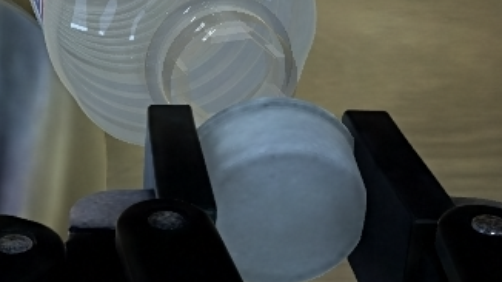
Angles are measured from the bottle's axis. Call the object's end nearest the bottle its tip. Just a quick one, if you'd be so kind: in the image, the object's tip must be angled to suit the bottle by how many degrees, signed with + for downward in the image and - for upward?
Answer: +13°

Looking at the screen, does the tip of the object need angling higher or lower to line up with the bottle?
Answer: Lower

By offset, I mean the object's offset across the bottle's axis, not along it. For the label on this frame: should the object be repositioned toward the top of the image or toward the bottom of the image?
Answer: Top

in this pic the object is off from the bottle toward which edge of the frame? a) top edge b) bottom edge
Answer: b

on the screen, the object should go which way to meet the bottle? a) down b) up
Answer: b

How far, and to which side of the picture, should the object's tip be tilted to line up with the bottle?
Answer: 7° to the left

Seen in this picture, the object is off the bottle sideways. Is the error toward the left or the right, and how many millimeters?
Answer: Toward the left, 5 mm

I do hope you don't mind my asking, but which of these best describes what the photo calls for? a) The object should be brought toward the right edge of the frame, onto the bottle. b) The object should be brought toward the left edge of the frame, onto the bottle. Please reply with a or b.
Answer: a
